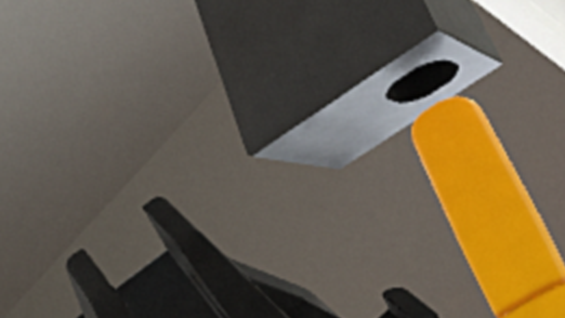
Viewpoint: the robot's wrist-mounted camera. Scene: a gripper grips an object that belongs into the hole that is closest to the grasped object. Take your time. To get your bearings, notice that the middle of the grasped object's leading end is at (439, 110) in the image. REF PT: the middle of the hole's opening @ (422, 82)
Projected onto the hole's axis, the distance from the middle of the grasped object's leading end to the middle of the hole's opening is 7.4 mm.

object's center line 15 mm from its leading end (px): (484, 198)
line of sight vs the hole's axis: 67.1°
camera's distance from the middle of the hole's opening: 12.8 cm
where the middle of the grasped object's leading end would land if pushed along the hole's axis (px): (420, 69)
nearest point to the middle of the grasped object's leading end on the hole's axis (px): (441, 121)
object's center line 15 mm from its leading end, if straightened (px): (481, 199)

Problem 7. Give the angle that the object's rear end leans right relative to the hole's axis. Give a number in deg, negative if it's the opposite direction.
1.5

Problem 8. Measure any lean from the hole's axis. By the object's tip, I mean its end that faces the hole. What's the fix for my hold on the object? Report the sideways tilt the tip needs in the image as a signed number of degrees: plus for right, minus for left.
1.5°

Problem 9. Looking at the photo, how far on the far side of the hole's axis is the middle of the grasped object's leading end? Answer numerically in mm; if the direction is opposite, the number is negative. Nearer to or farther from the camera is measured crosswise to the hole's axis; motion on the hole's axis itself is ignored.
-4.7

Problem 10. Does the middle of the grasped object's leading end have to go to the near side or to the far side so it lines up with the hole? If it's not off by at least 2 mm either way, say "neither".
far side
